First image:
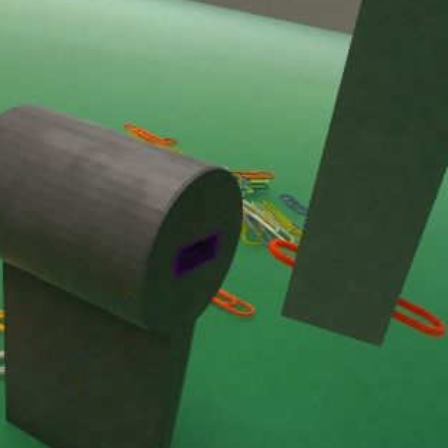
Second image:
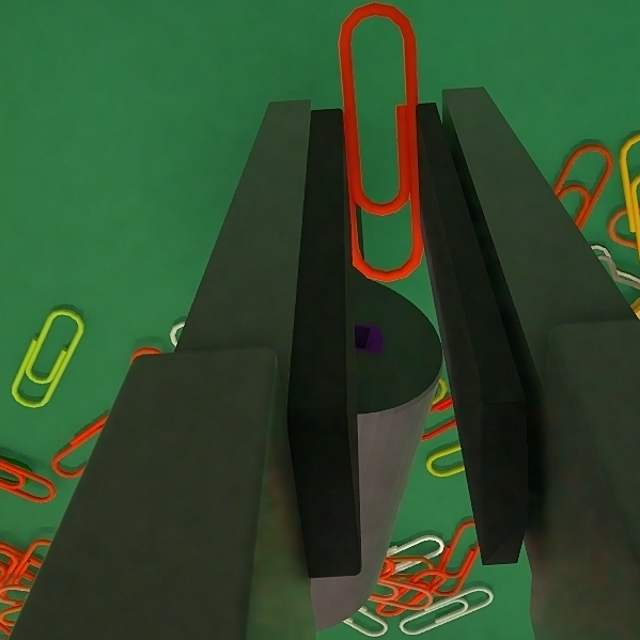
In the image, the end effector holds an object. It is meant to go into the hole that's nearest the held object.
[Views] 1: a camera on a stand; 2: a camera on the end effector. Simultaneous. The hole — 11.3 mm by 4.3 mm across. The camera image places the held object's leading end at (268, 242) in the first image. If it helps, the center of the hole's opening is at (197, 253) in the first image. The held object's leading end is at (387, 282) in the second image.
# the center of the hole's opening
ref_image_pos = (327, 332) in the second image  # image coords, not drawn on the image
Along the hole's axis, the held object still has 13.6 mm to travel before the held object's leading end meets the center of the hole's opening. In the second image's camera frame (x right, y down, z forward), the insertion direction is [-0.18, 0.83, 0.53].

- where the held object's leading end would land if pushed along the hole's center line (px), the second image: (363, 381)
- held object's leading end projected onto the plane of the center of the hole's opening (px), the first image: (189, 212)
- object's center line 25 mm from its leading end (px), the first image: (427, 321)
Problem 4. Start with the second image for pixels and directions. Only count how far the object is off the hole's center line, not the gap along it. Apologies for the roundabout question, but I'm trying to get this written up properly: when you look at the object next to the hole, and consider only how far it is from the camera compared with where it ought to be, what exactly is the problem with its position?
It's too close to the camera
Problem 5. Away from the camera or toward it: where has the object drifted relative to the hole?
Toward it
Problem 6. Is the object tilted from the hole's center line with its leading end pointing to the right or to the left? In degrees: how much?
right, 16°
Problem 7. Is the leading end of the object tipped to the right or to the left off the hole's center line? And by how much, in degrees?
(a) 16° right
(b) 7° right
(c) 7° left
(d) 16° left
a
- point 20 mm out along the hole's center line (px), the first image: (308, 298)
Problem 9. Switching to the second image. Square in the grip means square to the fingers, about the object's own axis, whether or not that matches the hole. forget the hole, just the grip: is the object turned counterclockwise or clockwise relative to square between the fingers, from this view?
clockwise
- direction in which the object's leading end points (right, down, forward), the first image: [-0.89, -0.44, 0.06]
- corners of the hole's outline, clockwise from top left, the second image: (282, 314), (373, 328), (373, 350), (278, 335)
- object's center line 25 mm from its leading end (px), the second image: (371, 32)
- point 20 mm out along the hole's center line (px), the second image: (356, 185)
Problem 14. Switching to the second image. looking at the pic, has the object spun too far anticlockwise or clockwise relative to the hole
clockwise
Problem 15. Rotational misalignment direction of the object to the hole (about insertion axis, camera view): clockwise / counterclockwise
clockwise
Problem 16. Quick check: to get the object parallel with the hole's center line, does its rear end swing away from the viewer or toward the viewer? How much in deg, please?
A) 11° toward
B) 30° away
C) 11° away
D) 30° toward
A
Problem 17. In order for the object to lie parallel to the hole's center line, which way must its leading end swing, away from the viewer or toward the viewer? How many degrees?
away, 11°
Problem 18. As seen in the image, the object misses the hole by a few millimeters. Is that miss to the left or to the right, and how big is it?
To the right, 5 mm
